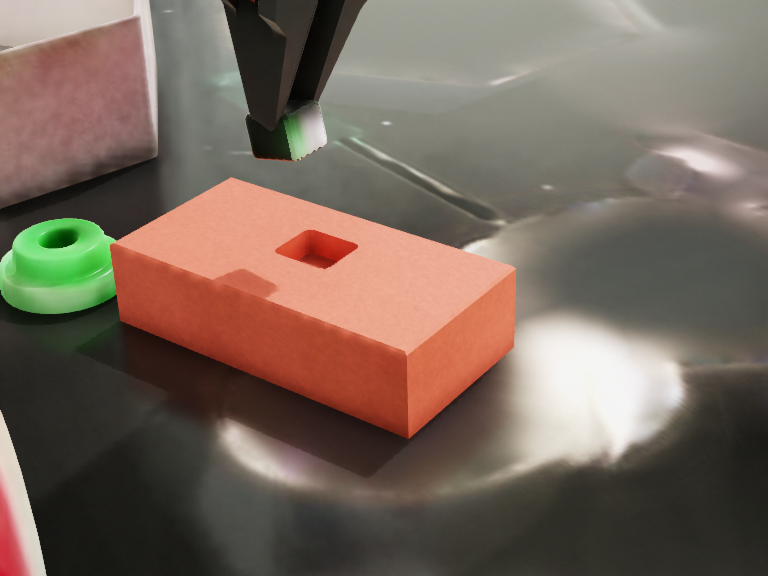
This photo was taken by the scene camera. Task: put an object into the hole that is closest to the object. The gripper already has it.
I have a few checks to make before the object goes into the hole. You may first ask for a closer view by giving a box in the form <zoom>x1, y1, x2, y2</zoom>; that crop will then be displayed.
<zoom>200, 50, 450, 300</zoom>
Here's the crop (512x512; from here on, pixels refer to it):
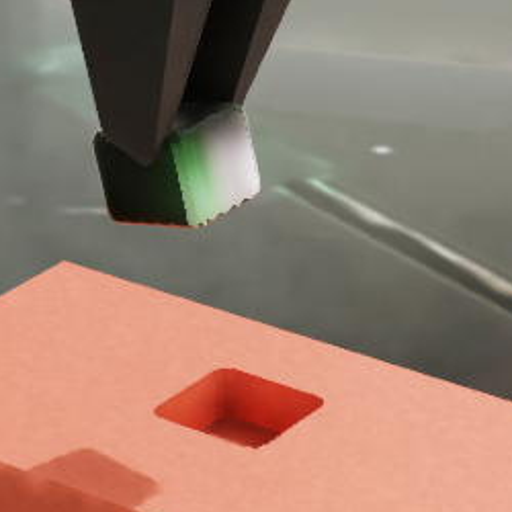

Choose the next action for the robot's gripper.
Tilt the object's upper end 8.4° right and 7.8° towards the camera, pivoting on its leading end. Move the object 4.4 mm right and 1.2 mm away from the camera. Then guide it straight in.
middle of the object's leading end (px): (187,211)
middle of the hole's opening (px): (238,406)
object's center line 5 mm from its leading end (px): (177,168)
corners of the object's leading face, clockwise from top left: (105,227), (174,190), (268,194), (200,233)
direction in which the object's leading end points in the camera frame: [0.18, 0.90, 0.39]
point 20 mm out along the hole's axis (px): (229,249)
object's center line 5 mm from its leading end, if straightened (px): (184,169)
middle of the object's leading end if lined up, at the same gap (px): (226,204)
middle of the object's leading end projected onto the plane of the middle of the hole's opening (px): (200,414)
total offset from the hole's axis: 4.6 mm
